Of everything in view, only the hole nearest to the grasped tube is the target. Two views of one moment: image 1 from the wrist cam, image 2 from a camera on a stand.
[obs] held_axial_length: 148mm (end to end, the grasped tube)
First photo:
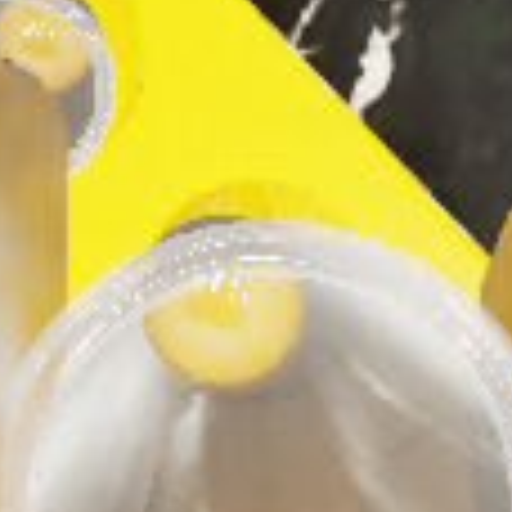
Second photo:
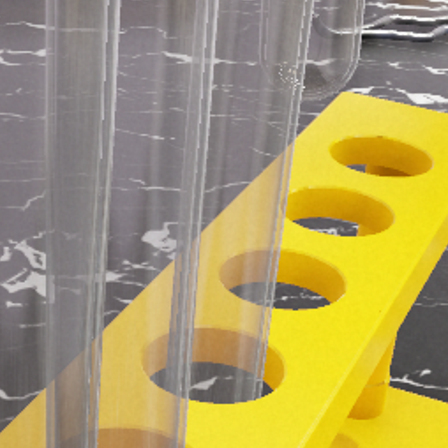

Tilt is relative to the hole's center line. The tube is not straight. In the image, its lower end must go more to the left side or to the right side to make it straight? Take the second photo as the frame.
left
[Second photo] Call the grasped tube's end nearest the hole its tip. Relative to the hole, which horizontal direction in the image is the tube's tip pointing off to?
Right
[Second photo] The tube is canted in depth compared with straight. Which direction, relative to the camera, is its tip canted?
Away from the camera
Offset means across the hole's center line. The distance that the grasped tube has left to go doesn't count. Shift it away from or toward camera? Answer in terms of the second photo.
Away
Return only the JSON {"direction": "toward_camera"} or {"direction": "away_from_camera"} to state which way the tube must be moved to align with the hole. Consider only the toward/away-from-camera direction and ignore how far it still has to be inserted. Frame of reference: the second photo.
{"direction": "away_from_camera"}
